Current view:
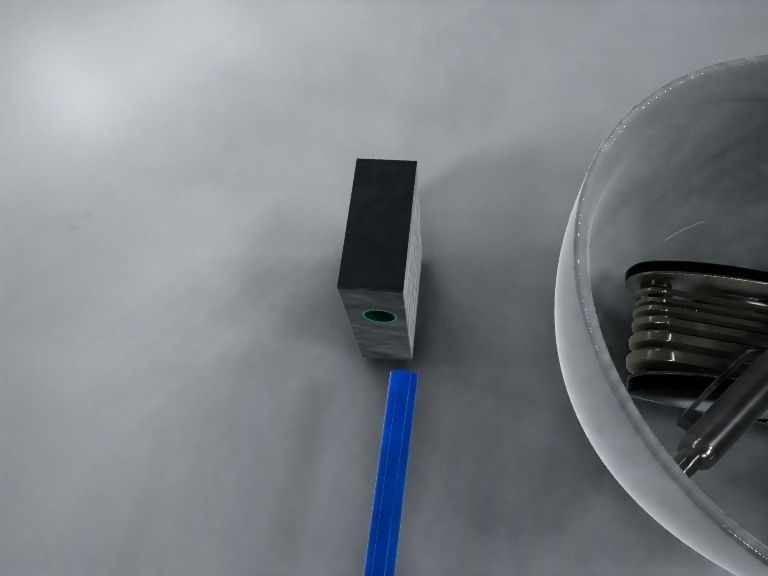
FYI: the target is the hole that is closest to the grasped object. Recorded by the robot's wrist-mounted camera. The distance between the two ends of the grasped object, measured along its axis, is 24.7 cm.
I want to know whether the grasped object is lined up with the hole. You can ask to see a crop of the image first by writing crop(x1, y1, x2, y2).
crop(320, 280, 510, 470)
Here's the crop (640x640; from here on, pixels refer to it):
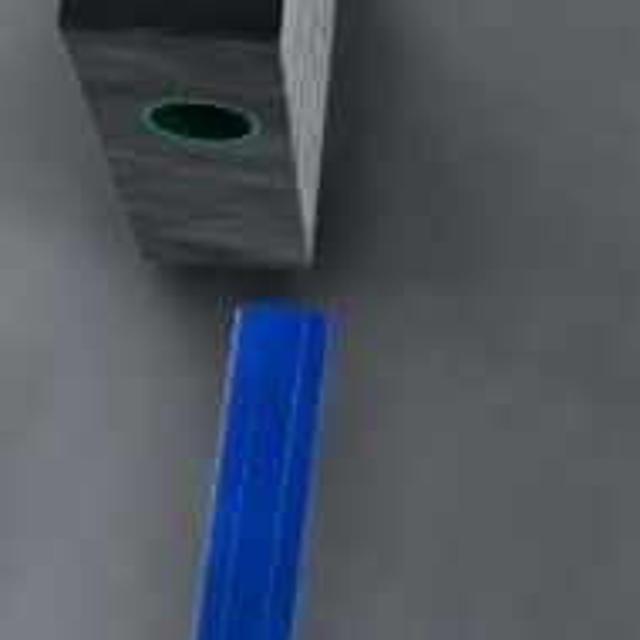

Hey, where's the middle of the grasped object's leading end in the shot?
(283, 317)

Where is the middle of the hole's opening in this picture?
(201, 122)

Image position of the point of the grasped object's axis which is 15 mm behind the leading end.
(263, 490)

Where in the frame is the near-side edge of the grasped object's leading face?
(286, 304)

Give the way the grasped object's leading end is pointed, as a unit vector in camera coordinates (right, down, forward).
[0.13, -0.91, 0.40]

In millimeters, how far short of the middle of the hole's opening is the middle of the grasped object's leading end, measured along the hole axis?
16 mm

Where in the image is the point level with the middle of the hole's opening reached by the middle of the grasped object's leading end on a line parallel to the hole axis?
(300, 148)

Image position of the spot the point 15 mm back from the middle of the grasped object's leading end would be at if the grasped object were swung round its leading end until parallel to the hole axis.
(266, 490)

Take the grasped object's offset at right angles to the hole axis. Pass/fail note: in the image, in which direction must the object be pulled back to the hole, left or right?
Left

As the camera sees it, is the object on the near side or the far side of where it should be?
the far side

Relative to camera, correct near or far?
Near

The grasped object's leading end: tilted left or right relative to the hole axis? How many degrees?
1° right
